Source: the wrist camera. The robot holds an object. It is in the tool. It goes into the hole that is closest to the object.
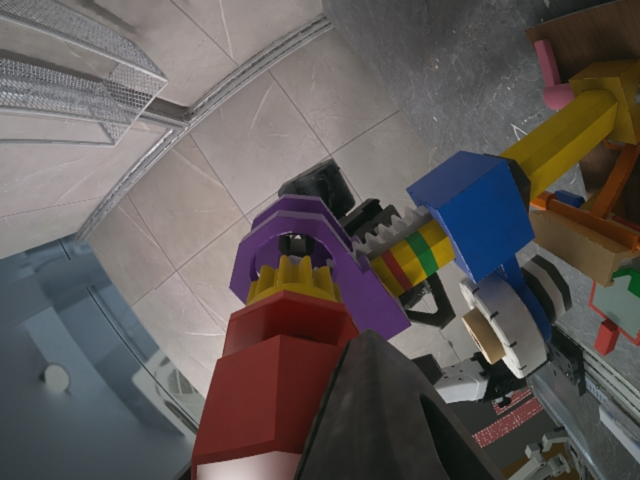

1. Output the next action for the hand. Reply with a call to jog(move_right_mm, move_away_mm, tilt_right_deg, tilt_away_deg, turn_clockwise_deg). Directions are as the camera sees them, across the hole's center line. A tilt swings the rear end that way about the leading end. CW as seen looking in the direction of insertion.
jog(-0.4, -0.4, -2, -2, -23)
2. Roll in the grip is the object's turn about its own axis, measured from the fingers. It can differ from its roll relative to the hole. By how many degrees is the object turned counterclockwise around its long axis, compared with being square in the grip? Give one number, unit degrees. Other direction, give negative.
+27
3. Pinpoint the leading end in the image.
x=295, y=261
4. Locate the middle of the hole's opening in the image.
x=296, y=244
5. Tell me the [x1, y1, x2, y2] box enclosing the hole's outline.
[286, 234, 306, 253]
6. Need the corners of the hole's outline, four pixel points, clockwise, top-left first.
x=286, y=236, x=304, y=234, x=306, y=251, x=288, y=253
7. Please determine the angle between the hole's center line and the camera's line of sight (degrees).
21
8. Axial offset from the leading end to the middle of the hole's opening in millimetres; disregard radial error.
17 mm
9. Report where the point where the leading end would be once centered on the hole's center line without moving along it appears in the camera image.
x=294, y=260
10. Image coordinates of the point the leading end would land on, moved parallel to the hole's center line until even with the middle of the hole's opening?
x=297, y=245
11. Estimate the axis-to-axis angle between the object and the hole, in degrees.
3
